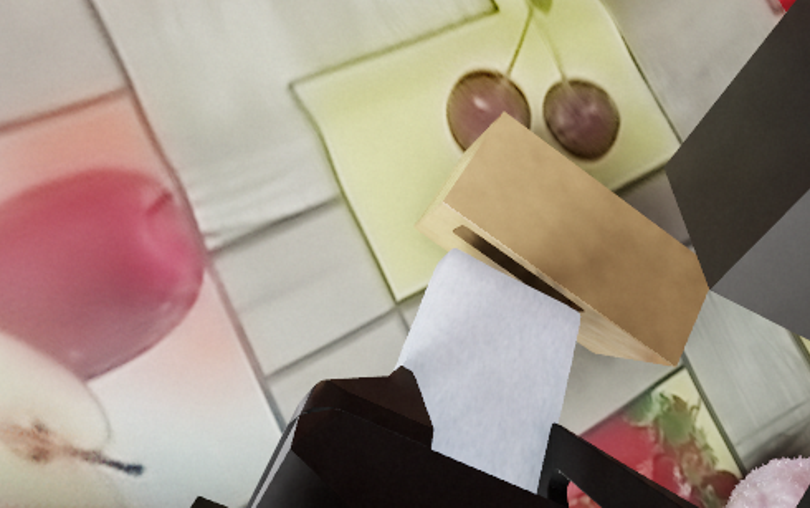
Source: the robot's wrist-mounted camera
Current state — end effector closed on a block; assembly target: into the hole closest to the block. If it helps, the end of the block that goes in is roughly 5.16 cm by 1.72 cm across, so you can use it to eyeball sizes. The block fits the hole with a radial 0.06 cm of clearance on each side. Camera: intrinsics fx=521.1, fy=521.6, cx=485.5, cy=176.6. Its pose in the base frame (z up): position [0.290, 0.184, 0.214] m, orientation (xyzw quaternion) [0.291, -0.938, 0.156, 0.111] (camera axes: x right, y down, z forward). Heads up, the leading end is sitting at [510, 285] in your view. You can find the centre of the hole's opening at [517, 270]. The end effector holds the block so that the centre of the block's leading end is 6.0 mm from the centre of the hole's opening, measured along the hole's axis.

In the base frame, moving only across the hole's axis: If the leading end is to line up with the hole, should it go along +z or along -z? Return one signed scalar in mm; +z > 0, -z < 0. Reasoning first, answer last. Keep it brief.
Move right ≈ -0.5 mm, along [-0.96, 0.00, 0.27]
Move farther from the camera ≈ 0.5 mm, along [-0.27, 0.00, -0.96]
z: -0.5 × 0.27 + 0.5 × -0.96 = -0.6 mm
Final answer: -0.6
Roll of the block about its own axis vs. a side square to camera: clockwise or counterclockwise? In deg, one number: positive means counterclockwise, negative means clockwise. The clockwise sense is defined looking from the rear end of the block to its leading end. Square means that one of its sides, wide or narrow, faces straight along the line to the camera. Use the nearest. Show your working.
Across its leading end, its midline runs from [445, 252] to [571, 317]
Square to the camera, that would run from [441, 262] to [581, 309]
So it's rolled about 20° clockwise
Final answer: -20
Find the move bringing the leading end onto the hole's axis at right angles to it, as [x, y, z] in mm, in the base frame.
[0.4, 0.0, -0.6]
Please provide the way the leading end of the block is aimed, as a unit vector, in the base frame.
[0.13, -0.95, -0.28]
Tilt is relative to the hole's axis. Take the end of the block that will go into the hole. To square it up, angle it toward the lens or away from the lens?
Toward the lens
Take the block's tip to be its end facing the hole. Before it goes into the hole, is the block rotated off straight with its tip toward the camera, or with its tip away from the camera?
It's rotated with its tip away from the camera.
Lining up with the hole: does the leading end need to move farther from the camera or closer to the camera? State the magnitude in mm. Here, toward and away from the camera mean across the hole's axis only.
Unclear from this view: probably between 2.0 mm closer and 8.0 mm farther. A closer look or another angle would help.
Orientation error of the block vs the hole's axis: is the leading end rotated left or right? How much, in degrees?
12° left
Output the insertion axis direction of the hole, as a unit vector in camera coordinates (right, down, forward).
[0.51, -0.78, 0.36]
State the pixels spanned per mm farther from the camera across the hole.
0.7
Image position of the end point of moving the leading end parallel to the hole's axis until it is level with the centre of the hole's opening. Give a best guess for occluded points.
[518, 271]
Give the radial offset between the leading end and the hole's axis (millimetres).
0.7
